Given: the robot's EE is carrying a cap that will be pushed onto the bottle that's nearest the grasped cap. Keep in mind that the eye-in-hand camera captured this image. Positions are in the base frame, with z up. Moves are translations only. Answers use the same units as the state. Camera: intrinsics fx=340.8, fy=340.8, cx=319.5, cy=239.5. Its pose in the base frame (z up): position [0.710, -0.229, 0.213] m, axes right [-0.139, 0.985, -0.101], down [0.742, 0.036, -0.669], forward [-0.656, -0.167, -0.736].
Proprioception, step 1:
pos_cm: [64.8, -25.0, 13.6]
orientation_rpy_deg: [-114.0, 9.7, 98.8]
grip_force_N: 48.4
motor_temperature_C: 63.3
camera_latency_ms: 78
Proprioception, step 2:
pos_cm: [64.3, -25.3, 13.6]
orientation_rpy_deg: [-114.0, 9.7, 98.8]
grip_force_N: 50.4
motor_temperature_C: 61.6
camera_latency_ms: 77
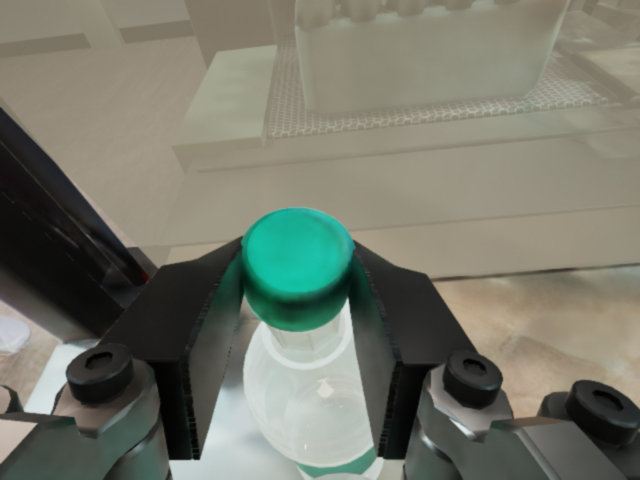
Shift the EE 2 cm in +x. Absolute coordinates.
[66.3, -25.3, 13.6]
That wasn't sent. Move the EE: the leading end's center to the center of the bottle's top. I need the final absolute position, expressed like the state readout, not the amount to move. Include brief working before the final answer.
Now at [64.3, -25.3, 13.6]
Move by [0.0, 0.0, -0.8]
x: 64.3 + 0.0 = 64.3
y: -25.3 + 0.0 = -25.3
z: 13.6 - 0.8 = 12.8
Answer: [64.3, -25.3, 12.8]
